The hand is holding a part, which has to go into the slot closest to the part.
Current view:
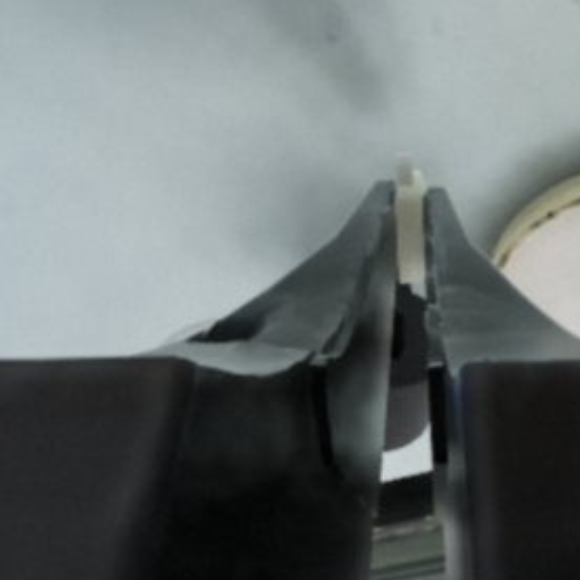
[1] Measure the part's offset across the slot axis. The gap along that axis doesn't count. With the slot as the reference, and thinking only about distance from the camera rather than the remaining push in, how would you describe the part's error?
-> Further from the camera than the target

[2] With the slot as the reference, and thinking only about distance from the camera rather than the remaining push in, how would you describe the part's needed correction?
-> Closer to the camera

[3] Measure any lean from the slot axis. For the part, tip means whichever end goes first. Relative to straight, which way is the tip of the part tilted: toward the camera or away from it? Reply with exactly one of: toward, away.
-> toward

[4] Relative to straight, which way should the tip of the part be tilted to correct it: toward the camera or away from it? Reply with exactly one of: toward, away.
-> away

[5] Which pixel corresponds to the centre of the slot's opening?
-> [391, 334]

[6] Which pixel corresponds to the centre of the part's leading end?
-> [412, 273]

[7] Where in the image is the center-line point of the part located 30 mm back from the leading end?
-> [409, 166]

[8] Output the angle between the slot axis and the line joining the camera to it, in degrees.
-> 37°

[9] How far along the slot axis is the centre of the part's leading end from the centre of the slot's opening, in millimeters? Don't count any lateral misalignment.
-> 22.0 mm

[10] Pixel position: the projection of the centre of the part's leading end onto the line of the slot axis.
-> [400, 278]

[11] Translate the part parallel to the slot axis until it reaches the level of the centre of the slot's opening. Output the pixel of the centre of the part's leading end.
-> [401, 329]
